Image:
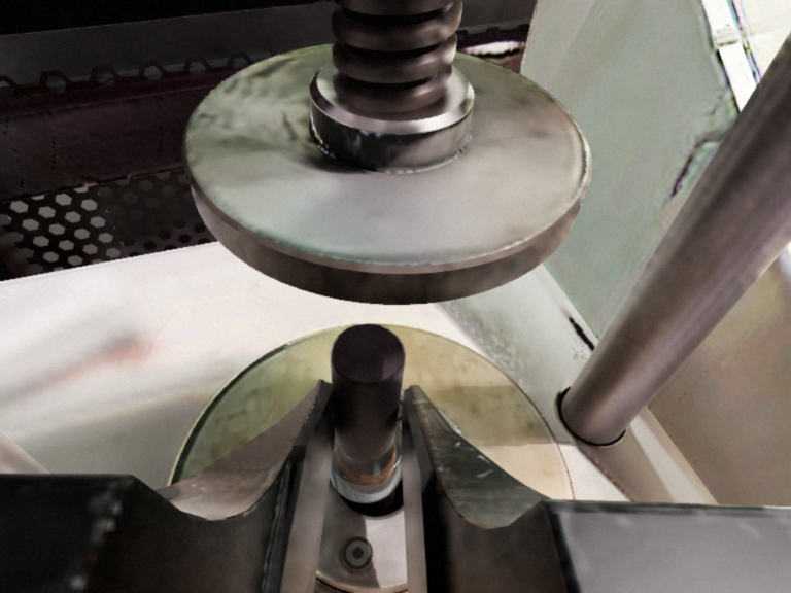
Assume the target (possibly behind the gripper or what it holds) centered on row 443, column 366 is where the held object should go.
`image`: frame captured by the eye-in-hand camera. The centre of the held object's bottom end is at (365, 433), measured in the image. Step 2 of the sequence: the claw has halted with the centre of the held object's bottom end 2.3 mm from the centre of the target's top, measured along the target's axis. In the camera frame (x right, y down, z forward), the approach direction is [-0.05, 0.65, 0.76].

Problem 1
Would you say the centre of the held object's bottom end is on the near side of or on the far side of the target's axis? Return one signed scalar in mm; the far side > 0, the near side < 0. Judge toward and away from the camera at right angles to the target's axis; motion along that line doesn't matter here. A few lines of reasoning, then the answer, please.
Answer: Leading end at (365, 433), target at (366, 443)
Gap along the axis ≈ 2.3 mm
Pushed straight on, it lands at (365, 436)
Its miss has a component of 6.7 px to the far side
Scale that way ≈ 3.09 px/mm
Offset = 6.7 / 3.09 = 2.2 mm
=> +2.2

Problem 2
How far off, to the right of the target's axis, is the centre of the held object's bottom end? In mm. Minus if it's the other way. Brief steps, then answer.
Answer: Leading end at (365, 433), target at (366, 443)
Gap along the axis ≈ 2.3 mm
Pushed straight on, it lands at (365, 436)
Its miss has a component of 1.0 px left
Scale that way ≈ 3.28 px/mm
Offset = 1.0 / 3.28 = 0.3 mm
=> -0.3

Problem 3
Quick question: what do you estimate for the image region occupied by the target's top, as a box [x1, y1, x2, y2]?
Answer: [326, 407, 405, 482]

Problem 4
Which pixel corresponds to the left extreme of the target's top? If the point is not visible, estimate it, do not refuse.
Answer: (326, 443)

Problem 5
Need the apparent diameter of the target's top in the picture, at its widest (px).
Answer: 80 px

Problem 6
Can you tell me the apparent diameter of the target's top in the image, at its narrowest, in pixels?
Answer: 75 px

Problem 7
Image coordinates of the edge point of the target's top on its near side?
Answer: (365, 483)

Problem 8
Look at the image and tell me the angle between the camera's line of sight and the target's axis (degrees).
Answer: 24 deg

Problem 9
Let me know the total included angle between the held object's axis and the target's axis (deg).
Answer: 1 deg
